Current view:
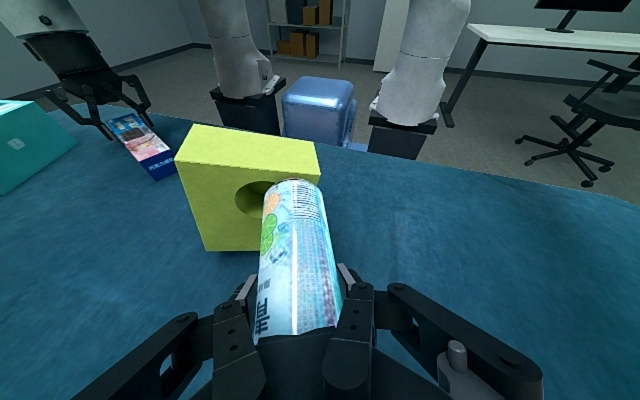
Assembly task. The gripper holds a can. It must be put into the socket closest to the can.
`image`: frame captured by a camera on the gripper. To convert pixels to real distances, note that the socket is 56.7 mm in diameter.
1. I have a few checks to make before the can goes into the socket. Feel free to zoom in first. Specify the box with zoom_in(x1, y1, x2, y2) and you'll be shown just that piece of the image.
zoom_in(140, 110, 430, 400)
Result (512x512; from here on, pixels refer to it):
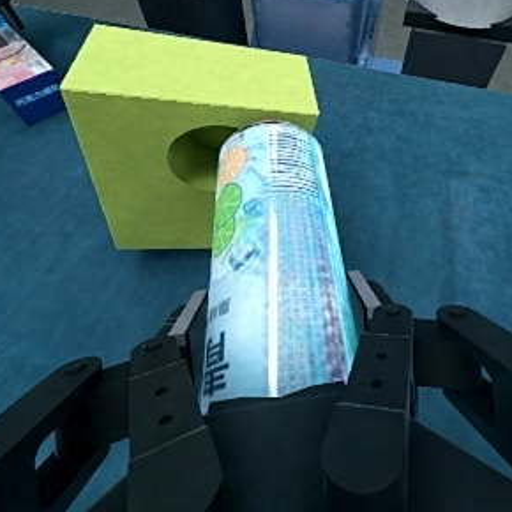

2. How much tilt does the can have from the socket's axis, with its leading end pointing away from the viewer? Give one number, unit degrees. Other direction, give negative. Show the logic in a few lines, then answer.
If it were straight, the can would be seen about 48° from end-on
It's seen about 48° from end-on
Its tail end leans 48 - 48 = 0°
So: 0

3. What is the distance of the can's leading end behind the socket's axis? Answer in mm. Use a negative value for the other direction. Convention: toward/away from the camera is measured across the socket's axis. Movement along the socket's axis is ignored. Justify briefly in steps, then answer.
Leading end at (271, 152), socket at (221, 162)
Gap along the axis ≈ 2.5 mm
Pushed straight in, it lands at (271, 149)
Its miss has a component of 12.3 px toward the viewer
Scale that way ≈ 1.19 px/mm
Offset = 12.3 / 1.19 = 10.3 mm
So: -10.3

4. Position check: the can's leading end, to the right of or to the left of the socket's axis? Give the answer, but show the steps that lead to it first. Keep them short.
Leading end at (271, 152), socket at (221, 162)
Gap along the axis ≈ 2.5 mm
Pushed straight in, it lands at (271, 149)
Its miss has a component of 50.2 px to the right
Scale that way ≈ 1.82 px/mm
Offset = 50.2 / 1.82 = 27.6 mm
So: Right

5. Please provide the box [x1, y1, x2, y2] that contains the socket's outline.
[166, 125, 271, 191]

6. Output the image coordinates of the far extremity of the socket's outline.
(224, 191)

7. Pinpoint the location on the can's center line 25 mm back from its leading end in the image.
(273, 189)

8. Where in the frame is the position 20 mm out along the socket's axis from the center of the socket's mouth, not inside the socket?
(219, 190)

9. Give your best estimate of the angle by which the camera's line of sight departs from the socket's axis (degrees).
49

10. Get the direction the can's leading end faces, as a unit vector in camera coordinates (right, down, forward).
[-0.13, -0.76, 0.64]
